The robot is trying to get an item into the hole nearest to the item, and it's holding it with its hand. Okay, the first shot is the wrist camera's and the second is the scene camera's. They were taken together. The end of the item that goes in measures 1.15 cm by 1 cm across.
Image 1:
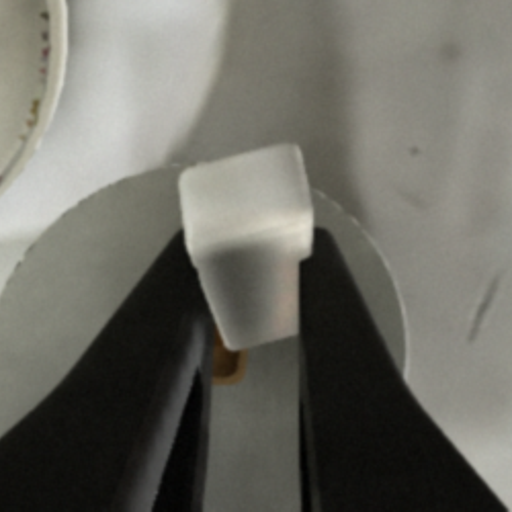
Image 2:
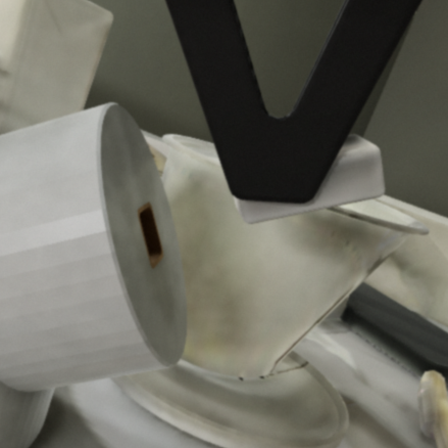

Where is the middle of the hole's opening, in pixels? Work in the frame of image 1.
[194, 338]
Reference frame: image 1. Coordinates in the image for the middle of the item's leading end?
[258, 311]
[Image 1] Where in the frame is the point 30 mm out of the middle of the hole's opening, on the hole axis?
[163, 231]
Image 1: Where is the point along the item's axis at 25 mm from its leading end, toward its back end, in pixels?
[240, 200]
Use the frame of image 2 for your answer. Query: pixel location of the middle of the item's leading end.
[232, 195]
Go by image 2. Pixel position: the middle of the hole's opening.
[151, 234]
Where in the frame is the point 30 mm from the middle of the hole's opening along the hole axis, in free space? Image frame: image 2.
[285, 202]
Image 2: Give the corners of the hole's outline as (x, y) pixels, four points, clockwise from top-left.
[138, 213], [150, 205], [162, 252], [151, 264]
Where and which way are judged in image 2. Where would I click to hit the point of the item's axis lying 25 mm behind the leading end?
[363, 164]
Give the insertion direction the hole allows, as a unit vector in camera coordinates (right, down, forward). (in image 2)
[-0.95, 0.21, 0.23]
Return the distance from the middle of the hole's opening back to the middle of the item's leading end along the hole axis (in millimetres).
20.3 mm
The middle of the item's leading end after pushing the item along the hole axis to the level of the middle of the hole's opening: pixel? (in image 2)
[134, 219]
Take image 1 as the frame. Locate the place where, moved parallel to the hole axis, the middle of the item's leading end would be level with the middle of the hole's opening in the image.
[268, 375]
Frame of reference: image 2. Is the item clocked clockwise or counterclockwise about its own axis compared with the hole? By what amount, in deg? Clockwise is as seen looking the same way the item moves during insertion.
counterclockwise, 13 deg
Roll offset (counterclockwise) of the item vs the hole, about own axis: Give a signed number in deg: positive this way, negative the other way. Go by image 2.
13
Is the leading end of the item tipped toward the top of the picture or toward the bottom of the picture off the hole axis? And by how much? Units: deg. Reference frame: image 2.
0 deg
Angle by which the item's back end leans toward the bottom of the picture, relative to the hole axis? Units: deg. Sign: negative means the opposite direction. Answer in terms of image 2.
0
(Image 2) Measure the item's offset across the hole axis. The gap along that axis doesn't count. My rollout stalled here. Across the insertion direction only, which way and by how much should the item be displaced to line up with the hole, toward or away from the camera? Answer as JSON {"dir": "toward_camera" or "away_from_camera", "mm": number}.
{"dir": "away_from_camera", "mm": 11.0}
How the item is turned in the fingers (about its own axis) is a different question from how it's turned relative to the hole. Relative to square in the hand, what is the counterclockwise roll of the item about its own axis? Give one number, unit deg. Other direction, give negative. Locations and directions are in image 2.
11
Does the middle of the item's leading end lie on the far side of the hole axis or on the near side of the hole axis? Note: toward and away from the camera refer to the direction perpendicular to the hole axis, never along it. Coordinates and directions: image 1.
near side
